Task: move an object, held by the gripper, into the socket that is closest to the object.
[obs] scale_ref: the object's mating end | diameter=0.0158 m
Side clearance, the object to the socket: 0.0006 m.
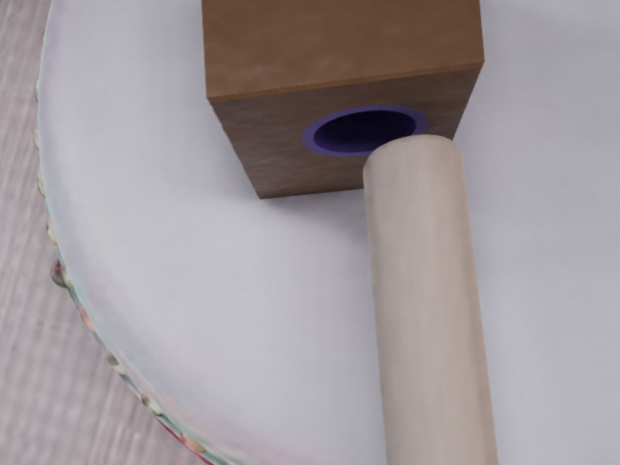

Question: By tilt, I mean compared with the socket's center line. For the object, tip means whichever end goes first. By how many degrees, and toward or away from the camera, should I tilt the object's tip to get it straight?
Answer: 7 degrees, toward the camera.

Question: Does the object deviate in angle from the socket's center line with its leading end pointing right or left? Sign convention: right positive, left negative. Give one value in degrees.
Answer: -1

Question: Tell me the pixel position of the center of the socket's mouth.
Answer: (364, 133)

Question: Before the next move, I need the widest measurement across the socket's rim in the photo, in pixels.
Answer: 104 px

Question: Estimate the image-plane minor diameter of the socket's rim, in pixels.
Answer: 40 px

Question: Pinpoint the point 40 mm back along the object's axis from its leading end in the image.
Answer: (434, 399)

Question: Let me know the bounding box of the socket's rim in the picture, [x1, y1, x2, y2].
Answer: [313, 110, 416, 152]

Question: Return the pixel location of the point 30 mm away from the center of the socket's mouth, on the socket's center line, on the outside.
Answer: (376, 310)

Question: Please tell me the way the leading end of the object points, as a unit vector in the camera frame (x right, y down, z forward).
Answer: [-0.04, -0.98, 0.20]

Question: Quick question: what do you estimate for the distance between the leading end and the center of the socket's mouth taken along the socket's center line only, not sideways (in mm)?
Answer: 5.1 mm

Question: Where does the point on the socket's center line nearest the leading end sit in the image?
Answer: (366, 162)

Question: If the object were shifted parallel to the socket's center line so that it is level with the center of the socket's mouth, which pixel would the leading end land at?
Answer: (408, 124)
